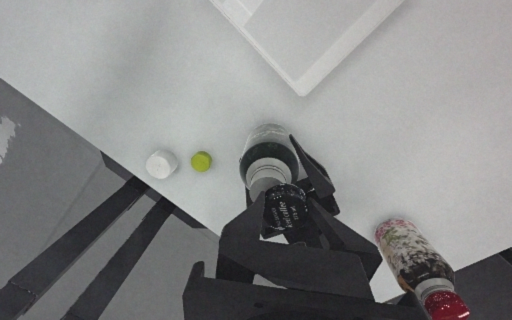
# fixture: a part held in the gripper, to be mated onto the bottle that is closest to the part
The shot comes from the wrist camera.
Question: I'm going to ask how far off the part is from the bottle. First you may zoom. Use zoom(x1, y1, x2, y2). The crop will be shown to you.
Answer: zoom(210, 120, 340, 250)
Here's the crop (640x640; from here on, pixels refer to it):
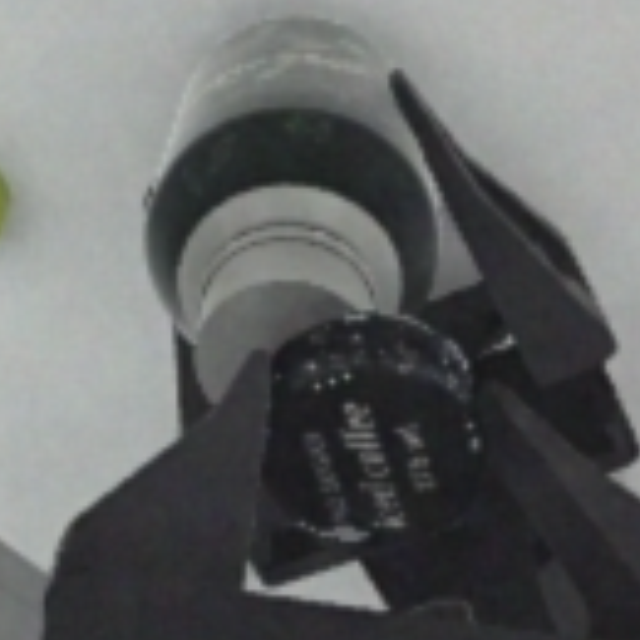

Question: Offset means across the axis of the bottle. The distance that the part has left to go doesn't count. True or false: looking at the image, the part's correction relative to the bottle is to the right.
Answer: False

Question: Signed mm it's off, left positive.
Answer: -14.2 mm

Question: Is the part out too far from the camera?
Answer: Yes

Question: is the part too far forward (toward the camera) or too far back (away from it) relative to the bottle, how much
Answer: too far back, 4.7 mm

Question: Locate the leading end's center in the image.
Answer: [364, 397]

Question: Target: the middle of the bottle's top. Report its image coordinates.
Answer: [285, 361]

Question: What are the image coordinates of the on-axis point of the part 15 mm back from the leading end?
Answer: [369, 452]

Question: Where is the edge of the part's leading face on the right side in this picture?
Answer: [472, 396]

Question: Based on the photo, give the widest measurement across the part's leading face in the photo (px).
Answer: 213 px

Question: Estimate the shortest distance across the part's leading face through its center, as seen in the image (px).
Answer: 171 px

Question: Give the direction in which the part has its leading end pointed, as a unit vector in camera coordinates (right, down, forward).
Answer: [0.06, -0.45, 0.89]

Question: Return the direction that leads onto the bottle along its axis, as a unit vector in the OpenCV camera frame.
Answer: [0.08, -0.41, 0.91]

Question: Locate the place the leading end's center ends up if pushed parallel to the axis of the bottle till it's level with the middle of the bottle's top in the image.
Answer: [363, 383]

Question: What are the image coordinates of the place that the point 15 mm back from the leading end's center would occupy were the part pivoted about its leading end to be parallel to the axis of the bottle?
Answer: [368, 449]
